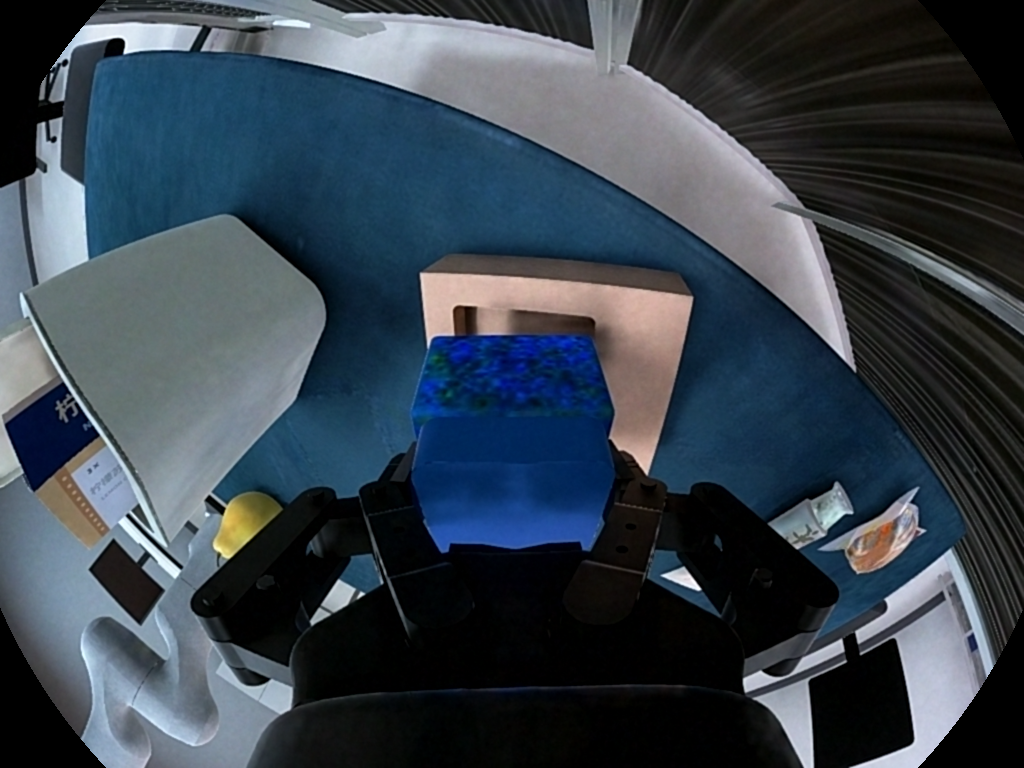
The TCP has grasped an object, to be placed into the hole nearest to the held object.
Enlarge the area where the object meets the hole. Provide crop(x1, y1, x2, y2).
crop(350, 180, 720, 550)
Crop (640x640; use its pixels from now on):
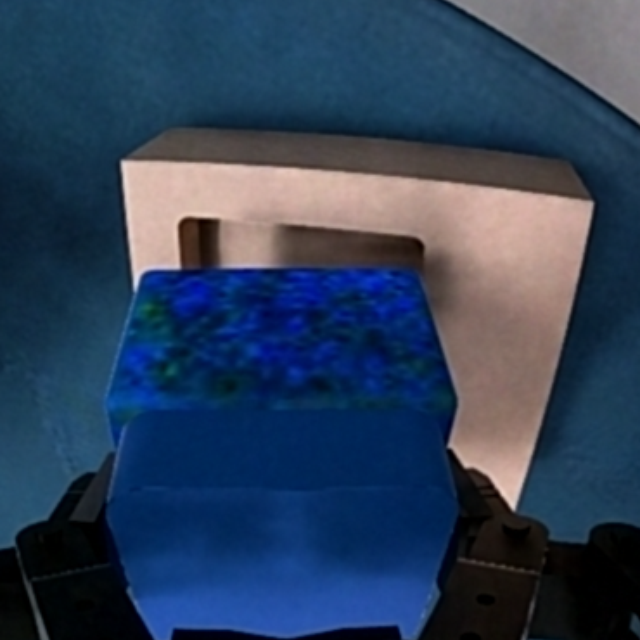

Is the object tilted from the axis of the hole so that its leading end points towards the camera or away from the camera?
Towards

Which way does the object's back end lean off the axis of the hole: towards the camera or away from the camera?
Away

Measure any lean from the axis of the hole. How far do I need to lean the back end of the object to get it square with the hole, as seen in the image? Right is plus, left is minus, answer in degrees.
-15°

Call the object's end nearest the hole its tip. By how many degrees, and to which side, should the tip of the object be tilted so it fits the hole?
15° to the right

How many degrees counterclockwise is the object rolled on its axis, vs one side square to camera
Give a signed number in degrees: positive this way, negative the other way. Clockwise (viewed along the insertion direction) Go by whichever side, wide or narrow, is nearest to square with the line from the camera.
-1

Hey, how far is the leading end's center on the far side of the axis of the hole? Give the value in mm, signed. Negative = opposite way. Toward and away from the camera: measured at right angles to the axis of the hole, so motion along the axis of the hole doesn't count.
0.3

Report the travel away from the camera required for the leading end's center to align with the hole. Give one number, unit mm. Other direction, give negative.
-0.3

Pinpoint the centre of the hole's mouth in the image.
(296, 335)

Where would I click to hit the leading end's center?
(279, 376)

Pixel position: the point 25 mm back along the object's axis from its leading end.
(280, 449)

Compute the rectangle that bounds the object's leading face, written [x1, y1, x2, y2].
[137, 267, 422, 460]

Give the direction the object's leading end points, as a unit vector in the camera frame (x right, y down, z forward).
[-0.01, -0.63, 0.77]

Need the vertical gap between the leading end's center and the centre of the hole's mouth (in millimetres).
20.0

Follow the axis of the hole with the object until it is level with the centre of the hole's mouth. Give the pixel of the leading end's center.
(295, 335)
